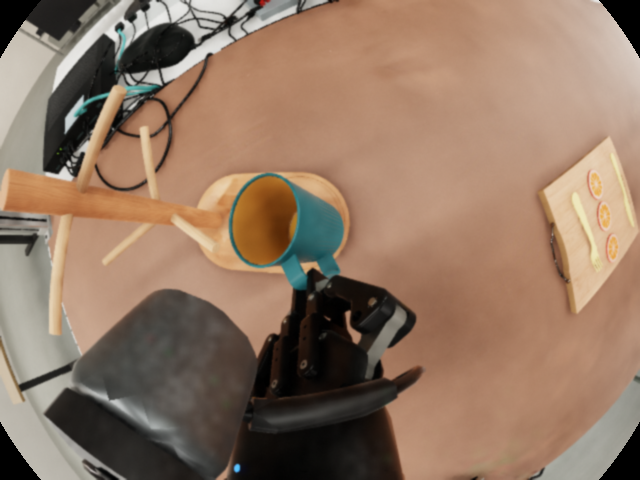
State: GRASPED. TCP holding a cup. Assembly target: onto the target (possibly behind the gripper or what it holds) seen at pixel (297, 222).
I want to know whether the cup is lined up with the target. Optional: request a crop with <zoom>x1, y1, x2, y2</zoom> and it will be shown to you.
<zoom>200, 110, 410, 320</zoom>
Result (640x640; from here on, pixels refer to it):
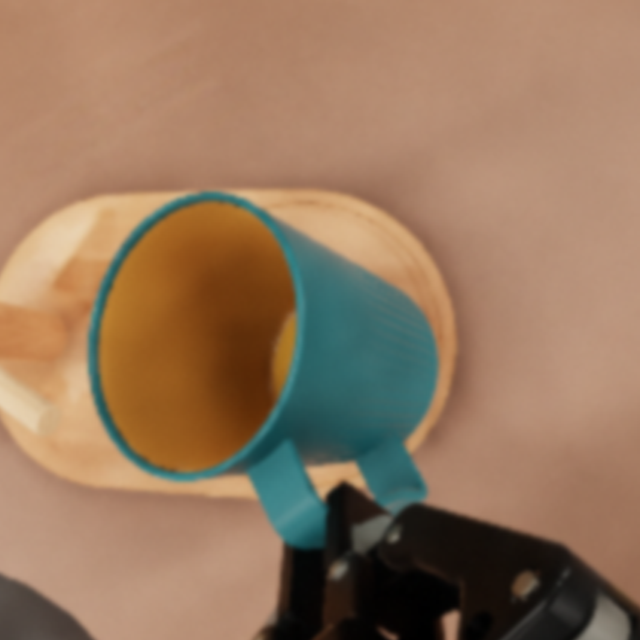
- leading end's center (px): (357, 369)
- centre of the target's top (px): (296, 342)
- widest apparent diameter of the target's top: 287 px
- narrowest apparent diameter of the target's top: 277 px
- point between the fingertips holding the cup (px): (341, 529)
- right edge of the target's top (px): (443, 341)
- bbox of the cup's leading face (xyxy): [284, 281, 439, 459]
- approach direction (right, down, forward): [0.10, 0.00, 1.00]
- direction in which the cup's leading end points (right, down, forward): [0.49, 0.07, 0.87]

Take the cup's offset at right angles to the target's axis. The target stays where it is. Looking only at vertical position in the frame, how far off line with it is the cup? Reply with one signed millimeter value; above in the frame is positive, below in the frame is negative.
-12.5 mm

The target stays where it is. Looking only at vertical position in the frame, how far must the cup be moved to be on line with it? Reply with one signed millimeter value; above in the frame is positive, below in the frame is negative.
+12.5 mm

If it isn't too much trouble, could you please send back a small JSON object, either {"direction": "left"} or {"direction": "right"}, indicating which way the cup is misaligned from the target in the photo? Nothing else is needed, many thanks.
{"direction": "right"}

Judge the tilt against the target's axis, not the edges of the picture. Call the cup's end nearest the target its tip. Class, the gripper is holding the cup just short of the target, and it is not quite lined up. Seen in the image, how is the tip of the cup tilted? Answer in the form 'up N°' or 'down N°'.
down 4°

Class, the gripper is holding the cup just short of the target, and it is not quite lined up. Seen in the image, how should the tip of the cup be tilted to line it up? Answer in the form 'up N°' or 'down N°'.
up 4°

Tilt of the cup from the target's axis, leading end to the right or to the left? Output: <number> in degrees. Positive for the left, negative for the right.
-24

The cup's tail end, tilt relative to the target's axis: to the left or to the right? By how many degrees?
24 deg left
